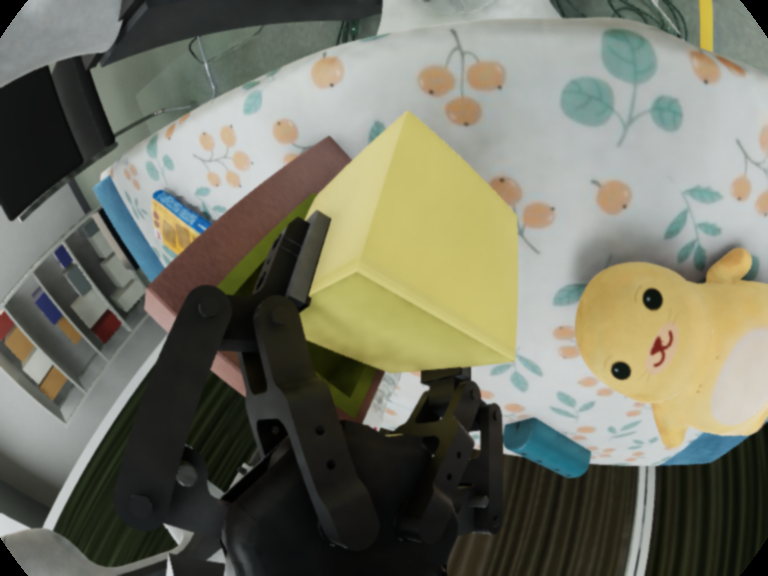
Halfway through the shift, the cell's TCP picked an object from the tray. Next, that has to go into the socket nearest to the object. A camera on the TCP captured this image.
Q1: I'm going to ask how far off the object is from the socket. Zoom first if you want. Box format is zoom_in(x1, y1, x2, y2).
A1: zoom_in(60, 70, 460, 470)
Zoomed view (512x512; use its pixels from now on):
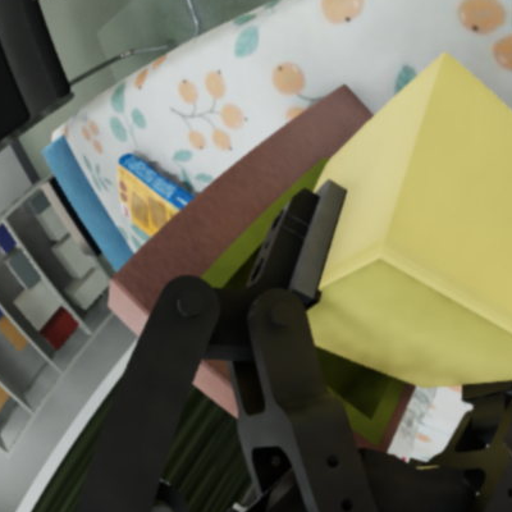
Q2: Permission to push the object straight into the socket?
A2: Not yet. Tilt the object's tail end 6.0° farther from the camera, pivoting on its leading end. Turn it 17.2° clockwise, as seen from its tail end. Shift the object 4.0 mm closer to the camera. Then push it straight in.
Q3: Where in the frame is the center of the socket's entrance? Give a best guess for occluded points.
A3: [344, 290]
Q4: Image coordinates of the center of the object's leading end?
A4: [371, 274]
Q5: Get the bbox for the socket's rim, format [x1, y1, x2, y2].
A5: [218, 174, 433, 420]
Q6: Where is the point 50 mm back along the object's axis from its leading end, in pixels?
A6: [463, 232]
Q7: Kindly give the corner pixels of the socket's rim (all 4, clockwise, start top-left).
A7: [325, 174], [433, 289], [371, 420], [218, 291]
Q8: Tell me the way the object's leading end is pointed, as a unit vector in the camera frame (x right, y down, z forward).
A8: [-0.62, 0.24, 0.75]
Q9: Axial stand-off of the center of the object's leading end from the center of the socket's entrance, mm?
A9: 14.2 mm
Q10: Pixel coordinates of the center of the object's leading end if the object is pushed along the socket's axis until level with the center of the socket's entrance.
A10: [350, 284]
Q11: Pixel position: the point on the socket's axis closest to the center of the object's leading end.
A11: [365, 280]
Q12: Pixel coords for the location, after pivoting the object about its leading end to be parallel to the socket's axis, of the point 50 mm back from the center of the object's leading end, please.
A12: [472, 226]
